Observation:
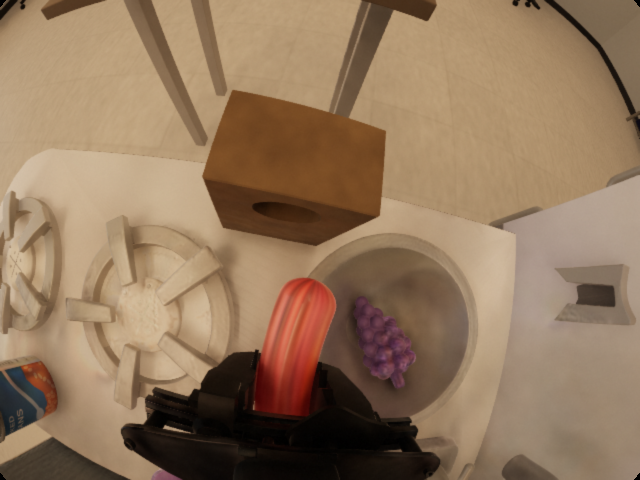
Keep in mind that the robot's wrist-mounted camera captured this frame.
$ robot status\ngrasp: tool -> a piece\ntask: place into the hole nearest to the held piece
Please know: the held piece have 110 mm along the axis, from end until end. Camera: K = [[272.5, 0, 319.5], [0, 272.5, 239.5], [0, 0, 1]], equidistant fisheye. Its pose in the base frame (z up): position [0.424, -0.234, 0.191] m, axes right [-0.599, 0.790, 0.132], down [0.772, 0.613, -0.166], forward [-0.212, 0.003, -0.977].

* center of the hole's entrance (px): (286, 213)
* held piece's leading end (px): (308, 277)
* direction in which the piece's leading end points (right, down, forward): [0.14, -0.99, 0.10]
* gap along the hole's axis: 26 mm
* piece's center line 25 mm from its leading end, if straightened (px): (299, 333)
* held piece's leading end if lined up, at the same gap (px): (276, 272)
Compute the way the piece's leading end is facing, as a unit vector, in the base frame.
[-0.87, -0.49, 0.08]
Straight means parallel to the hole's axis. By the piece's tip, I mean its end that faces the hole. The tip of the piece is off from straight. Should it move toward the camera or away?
away
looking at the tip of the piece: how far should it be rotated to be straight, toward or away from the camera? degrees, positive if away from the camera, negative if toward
+4.7°
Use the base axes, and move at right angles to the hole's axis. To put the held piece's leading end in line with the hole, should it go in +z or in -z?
+z
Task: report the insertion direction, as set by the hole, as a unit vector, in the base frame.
[-0.88, -0.48, 0.00]
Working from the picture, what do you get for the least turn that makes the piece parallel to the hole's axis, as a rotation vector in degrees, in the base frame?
[2, -4, -1]
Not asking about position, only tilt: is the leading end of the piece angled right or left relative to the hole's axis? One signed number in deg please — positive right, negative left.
-0.9
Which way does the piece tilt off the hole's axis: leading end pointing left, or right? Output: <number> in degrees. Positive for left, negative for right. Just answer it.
0.9
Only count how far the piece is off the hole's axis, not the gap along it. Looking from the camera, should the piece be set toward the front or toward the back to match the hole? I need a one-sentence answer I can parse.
It should be set toward the front.
